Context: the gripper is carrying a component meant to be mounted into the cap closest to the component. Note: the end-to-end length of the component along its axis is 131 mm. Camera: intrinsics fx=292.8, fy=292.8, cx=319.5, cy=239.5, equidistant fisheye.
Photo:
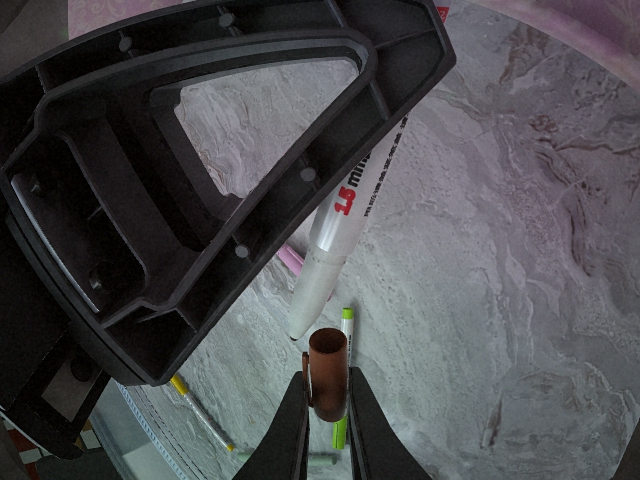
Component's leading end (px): (293, 339)
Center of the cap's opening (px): (328, 340)
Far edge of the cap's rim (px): (326, 328)
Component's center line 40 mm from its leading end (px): (345, 206)
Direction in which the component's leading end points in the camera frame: [-0.30, 0.84, 0.46]
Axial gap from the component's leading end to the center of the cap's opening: 3 mm
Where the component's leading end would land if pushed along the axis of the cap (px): (294, 347)
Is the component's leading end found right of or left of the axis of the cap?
Left
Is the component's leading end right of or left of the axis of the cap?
Left
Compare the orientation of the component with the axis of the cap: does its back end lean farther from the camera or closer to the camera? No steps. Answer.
Closer
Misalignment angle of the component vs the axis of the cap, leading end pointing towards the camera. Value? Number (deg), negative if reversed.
-2
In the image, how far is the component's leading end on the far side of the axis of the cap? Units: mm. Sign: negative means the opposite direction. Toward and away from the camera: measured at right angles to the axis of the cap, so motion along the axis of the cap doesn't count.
-1
